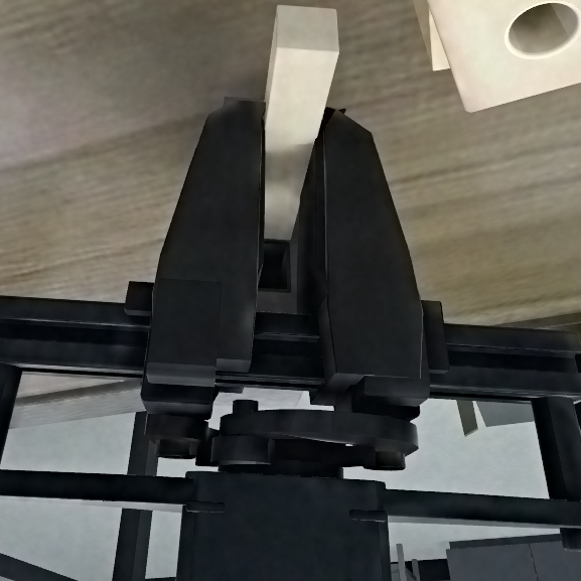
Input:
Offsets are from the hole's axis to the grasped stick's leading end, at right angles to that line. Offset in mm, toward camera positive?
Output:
-9.7 mm
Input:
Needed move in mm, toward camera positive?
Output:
9.7 mm
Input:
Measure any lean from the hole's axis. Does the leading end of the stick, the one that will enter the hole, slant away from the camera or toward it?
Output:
away
